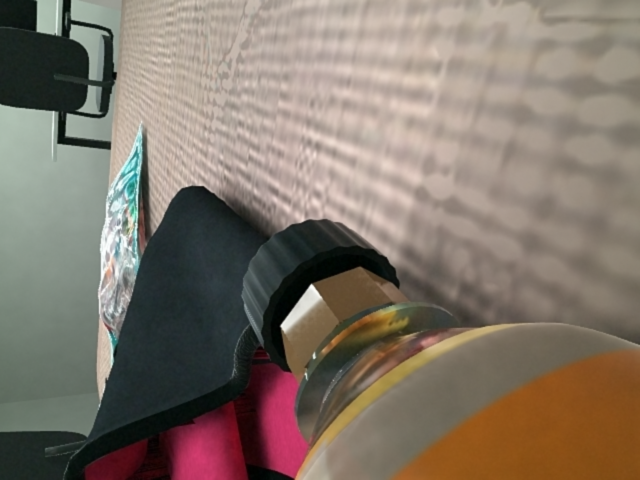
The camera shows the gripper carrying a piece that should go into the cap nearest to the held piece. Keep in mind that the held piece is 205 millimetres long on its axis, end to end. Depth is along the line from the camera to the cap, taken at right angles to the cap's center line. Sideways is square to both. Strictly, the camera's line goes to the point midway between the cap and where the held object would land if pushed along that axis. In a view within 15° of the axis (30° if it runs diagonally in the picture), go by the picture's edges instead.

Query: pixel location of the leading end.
[340, 322]

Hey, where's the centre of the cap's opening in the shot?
[334, 314]

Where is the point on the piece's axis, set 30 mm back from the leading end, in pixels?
[427, 443]

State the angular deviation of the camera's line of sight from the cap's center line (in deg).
44.6 deg

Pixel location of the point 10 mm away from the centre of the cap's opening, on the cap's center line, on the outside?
[358, 343]

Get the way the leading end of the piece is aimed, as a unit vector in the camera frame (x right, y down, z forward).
[-0.41, -0.48, 0.78]

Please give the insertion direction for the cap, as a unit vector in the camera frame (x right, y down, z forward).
[-0.42, -0.43, 0.80]

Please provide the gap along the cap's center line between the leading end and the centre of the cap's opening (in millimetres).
3 mm

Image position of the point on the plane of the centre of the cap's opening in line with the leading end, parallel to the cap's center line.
[334, 315]

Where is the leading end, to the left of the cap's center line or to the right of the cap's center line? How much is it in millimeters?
0 mm

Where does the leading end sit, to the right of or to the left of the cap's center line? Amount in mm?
0 mm

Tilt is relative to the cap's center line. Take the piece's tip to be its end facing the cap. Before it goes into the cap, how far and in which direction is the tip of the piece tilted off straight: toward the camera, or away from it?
2.3° toward the camera

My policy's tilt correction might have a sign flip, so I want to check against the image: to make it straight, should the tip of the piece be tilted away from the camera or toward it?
The tip should be tilted away from the camera.
